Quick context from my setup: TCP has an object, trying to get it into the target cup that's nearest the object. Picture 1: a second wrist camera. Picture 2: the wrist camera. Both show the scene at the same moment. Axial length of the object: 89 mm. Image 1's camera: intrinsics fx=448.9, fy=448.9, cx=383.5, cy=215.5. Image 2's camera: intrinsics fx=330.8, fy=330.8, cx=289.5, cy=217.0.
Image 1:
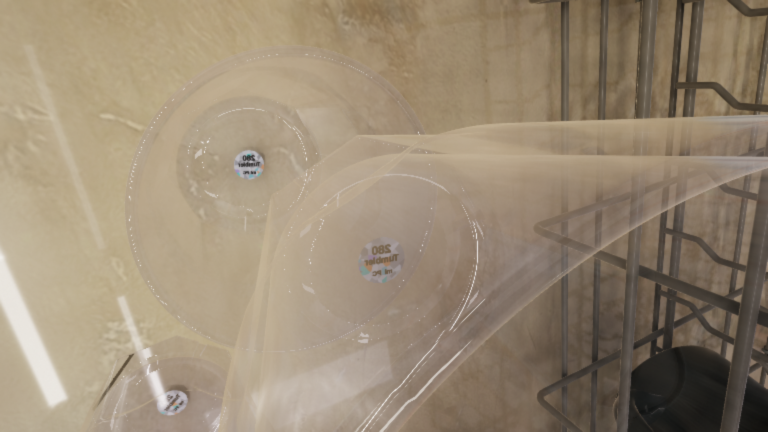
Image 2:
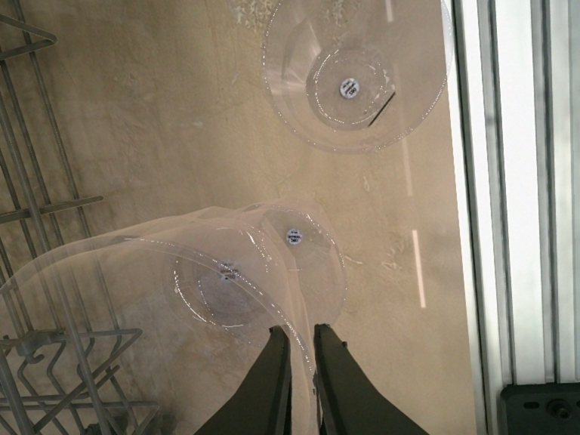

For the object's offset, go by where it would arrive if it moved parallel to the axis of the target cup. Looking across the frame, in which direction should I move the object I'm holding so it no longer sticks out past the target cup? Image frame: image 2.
To the right.
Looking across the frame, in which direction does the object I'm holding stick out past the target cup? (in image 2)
To the left.
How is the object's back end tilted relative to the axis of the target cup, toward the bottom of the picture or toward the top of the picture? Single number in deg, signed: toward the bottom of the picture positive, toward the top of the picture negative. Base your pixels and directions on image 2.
-1
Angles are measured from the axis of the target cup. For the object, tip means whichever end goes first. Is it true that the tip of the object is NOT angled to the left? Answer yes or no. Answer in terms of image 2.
no
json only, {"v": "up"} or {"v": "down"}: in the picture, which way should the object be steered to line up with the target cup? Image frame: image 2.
{"v": "down"}
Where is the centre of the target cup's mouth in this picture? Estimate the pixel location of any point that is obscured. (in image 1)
[305, 212]
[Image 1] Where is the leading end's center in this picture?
[378, 256]
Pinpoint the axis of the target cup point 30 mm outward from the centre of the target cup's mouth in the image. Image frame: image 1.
[345, 246]
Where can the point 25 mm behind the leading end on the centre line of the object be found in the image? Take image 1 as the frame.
[414, 296]
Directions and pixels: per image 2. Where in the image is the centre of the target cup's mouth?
[268, 281]
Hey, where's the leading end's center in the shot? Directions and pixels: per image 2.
[230, 268]
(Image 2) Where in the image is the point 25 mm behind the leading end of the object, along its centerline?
[217, 290]
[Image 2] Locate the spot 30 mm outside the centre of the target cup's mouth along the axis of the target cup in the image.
[252, 309]
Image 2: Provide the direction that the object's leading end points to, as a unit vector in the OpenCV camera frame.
[0.05, -0.21, 0.98]
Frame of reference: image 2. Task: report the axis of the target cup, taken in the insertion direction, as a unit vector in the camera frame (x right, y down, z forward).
[0.17, -0.22, 0.96]
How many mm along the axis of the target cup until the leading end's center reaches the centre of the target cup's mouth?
11.4 mm
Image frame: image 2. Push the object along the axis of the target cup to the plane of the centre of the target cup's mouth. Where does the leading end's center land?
[238, 260]
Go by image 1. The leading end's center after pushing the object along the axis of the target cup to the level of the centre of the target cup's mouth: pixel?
[361, 243]
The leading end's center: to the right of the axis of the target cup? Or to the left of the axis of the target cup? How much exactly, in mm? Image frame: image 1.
15.9 mm right
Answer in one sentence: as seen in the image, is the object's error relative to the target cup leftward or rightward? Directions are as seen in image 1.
Its error is rightward.
